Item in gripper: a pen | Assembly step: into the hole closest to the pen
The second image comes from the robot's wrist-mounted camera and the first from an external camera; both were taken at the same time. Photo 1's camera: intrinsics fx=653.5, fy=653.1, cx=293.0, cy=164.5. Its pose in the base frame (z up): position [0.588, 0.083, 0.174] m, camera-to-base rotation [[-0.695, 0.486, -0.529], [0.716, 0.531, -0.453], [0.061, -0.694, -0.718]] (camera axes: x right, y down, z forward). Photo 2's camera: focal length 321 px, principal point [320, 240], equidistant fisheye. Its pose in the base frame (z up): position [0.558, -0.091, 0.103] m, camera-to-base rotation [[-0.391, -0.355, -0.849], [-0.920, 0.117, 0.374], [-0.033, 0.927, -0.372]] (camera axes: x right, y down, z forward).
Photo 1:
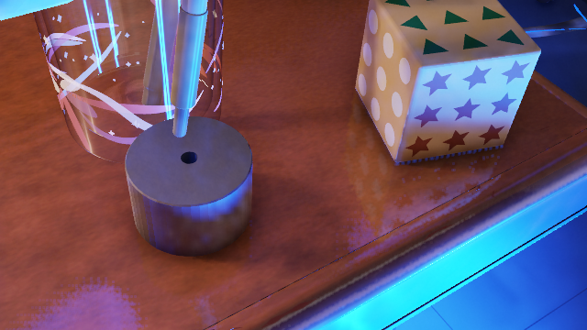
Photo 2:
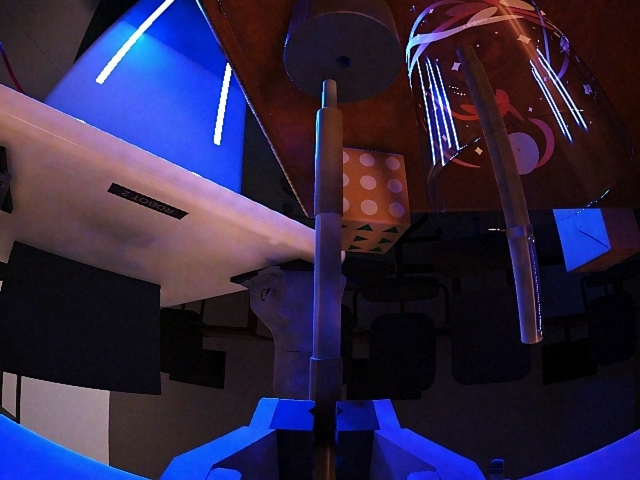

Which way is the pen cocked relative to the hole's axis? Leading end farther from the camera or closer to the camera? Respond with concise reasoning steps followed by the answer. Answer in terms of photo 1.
If it were straight, the pen would be seen about 47° from end-on
It's seen about 50° from end-on
Its rear end leans 50 - 47 = 3° farther from the camera, so its leading end points closer to the camera
Answer: Closer
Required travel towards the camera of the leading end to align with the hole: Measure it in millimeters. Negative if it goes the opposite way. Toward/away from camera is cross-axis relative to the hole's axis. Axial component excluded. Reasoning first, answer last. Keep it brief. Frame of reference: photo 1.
Photo 1: leading end at [179, 133], hole at [189, 157]
Photo 2: leading end at [329, 82], hole at [343, 62]
Let g be the gap along the axis, d the offset away from photo 1's camera, and s the offset to the right in photo 1
s ≈ -3.0 mm
In photo 1 it looks 9.1 mm out along the axis: 0.7 g + 0.71 d + 0.01 s = 9.1
In photo 2 it looks -5.1 mm across the axis (right is positive): 0.96 d - 0.29 s = -5.1
Solving: g = 19.4 mm, d = -6.2 mm
Answer: -6.2
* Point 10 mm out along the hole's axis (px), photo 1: [187, 139]
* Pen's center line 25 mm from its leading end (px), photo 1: [185, 76]
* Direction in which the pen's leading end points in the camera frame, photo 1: [-0.20, 0.73, 0.65]
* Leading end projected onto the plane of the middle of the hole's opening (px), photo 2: [330, 53]
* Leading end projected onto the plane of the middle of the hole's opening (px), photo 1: [182, 169]
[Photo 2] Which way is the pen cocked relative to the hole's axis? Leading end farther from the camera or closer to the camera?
Closer
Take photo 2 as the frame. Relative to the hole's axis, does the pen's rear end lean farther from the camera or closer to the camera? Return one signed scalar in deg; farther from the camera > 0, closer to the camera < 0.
+9
